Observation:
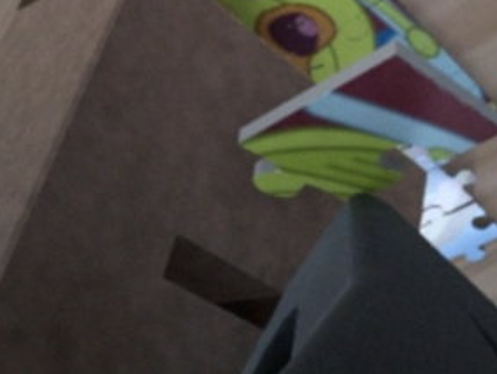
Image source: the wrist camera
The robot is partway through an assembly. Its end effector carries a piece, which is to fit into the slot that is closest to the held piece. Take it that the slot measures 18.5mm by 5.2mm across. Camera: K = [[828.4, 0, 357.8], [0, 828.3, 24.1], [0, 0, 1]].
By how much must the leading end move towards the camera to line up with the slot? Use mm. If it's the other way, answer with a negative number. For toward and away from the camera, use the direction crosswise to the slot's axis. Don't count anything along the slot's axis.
-6.3

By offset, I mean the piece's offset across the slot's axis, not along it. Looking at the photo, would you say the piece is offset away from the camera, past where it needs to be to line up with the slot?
No

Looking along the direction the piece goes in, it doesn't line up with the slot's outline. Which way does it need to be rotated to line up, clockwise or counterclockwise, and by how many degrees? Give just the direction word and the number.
clockwise 3

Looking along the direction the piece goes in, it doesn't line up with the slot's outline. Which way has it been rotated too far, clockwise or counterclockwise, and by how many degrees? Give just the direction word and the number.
counterclockwise 3

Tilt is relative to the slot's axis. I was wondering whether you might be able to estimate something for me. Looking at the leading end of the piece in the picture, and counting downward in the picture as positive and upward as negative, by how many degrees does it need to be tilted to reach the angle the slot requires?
-10°

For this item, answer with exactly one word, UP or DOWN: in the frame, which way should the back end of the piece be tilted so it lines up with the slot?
DOWN

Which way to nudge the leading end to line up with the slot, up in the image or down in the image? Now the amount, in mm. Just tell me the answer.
10.1 mm down

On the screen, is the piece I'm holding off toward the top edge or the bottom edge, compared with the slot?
top

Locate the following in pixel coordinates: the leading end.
(264, 184)

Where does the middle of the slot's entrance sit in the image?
(228, 287)

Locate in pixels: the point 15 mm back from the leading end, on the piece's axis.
(369, 130)

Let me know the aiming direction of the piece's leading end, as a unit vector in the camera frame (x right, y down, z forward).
[-0.72, 0.44, 0.54]

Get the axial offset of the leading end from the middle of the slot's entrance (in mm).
14.5

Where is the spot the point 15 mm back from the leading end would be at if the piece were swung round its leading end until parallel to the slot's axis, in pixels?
(377, 158)

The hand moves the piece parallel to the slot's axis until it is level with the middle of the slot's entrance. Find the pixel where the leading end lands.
(175, 205)
